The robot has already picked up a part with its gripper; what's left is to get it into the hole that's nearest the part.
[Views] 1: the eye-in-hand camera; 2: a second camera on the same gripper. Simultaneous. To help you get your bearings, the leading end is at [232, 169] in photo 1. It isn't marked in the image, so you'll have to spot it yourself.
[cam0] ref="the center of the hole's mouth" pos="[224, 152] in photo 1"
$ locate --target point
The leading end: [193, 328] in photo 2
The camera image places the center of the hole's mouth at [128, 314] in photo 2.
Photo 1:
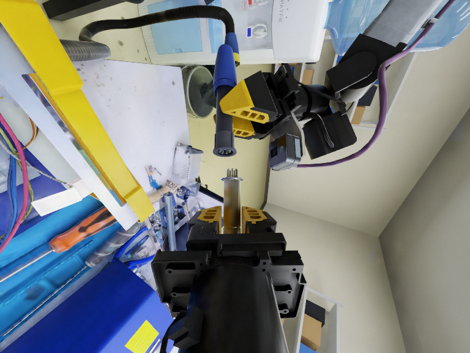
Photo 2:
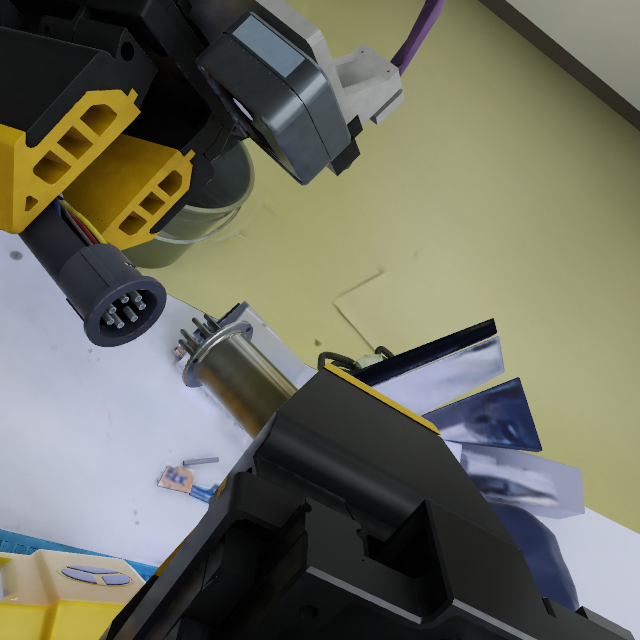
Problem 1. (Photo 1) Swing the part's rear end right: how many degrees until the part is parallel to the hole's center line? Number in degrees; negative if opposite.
0

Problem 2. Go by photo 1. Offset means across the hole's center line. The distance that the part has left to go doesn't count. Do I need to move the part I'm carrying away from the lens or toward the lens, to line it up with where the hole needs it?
I need to move it toward the lens.

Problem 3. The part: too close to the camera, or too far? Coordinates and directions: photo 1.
Too far

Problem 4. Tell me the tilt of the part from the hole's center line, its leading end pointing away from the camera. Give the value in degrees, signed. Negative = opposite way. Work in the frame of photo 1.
-4
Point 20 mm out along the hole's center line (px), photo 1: [224, 168]
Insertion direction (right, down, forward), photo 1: [-0.01, -0.97, 0.24]
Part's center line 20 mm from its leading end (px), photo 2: [232, 368]
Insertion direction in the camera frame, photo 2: [-0.67, -0.65, 0.37]
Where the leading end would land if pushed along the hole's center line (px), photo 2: [162, 293]
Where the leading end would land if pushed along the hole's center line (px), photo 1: [232, 155]
